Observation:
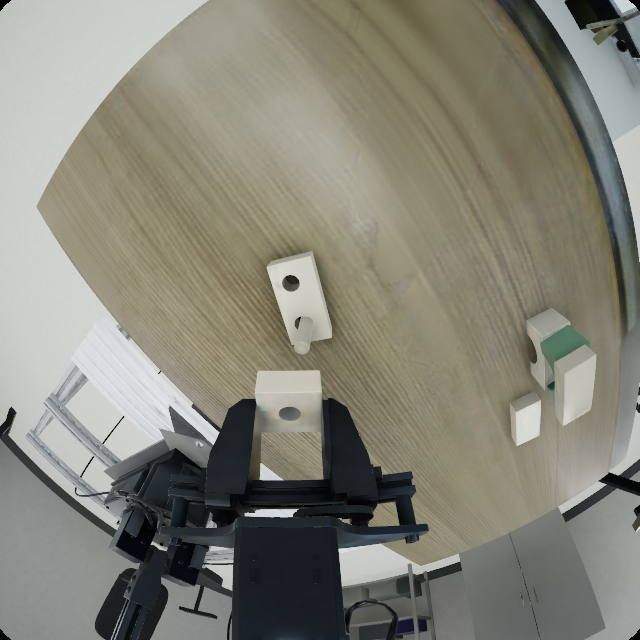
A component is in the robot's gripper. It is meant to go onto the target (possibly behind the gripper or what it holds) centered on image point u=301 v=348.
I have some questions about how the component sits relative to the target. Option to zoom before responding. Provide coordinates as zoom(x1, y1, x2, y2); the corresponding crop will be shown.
zoom(250, 330, 360, 440)
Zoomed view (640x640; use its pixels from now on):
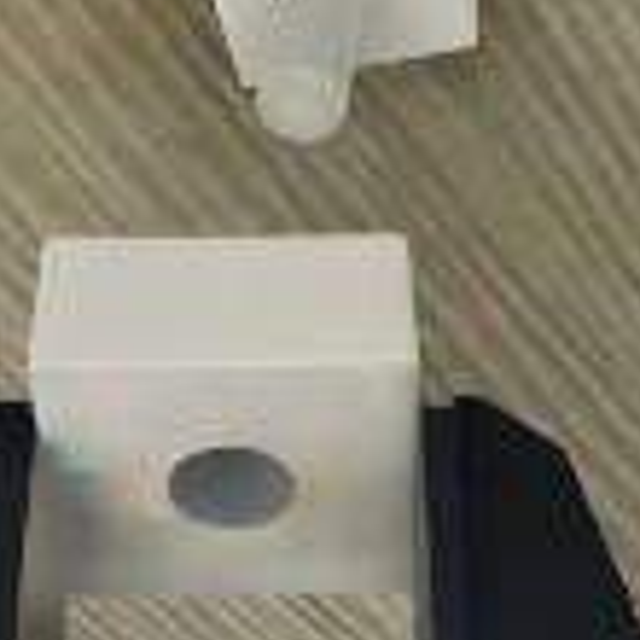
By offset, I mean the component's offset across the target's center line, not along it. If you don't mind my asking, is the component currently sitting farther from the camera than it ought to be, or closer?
farther
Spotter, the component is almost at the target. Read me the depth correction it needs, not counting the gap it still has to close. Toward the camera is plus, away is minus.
+5.9 mm
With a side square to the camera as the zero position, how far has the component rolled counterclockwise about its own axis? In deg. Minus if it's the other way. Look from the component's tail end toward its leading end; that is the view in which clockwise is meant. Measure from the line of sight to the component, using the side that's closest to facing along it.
3
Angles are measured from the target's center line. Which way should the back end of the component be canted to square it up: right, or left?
It should be canted left.
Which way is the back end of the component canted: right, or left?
It's canted right.
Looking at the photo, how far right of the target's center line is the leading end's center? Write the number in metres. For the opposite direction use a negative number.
-0.0018
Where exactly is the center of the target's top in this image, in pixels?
(301, 107)
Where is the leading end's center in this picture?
(232, 358)
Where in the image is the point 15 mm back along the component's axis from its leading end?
(230, 489)
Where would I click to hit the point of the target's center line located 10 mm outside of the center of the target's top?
(291, 160)
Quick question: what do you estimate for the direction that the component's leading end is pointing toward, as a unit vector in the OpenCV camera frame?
[-0.06, -0.53, 0.85]
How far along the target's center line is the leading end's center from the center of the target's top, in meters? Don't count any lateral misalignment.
0.0333 m
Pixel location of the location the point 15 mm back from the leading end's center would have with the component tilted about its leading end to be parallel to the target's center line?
(209, 475)
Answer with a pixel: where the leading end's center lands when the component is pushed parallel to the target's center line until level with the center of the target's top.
(274, 152)
